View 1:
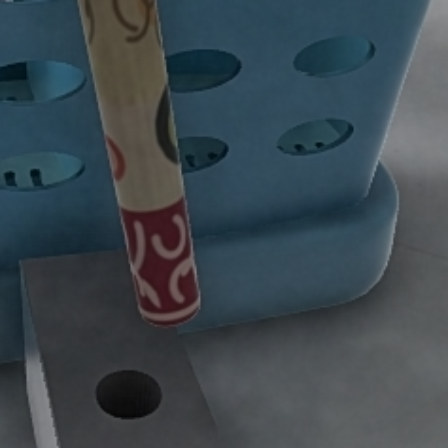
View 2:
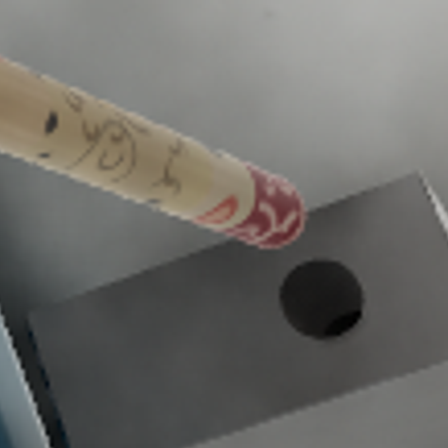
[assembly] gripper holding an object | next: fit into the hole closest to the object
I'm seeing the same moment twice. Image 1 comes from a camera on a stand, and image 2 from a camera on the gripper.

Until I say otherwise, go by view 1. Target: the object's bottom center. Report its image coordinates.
(171, 312)
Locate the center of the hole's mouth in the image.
(128, 393)
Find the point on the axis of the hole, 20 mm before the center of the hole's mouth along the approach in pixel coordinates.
(135, 268)
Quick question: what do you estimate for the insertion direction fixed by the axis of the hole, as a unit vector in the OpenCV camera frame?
[-0.06, 0.79, 0.61]
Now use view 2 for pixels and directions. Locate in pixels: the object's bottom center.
(273, 213)
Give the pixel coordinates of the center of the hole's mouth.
(321, 298)
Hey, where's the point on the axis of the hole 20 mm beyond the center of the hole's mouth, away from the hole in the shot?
(268, 230)
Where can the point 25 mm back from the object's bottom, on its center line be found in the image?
(183, 177)
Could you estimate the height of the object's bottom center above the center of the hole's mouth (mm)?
13.0 mm
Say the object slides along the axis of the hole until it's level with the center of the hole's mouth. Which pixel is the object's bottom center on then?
(307, 258)
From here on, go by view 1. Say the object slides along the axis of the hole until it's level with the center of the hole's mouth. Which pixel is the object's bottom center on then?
(164, 390)
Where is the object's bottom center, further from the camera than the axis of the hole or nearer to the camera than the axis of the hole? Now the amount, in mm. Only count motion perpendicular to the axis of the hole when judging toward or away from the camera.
Further, 1.1 mm
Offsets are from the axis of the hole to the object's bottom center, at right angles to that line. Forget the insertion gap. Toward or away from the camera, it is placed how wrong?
Too far away from the camera
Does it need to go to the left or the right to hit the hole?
left
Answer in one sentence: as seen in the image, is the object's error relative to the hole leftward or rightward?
Its error is rightward.
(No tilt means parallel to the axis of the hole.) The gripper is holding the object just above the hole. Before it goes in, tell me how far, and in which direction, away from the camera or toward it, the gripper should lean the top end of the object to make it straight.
5 degrees, toward the camera
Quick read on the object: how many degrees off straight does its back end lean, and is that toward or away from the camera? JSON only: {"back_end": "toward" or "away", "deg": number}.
{"back_end": "away", "deg": 5}
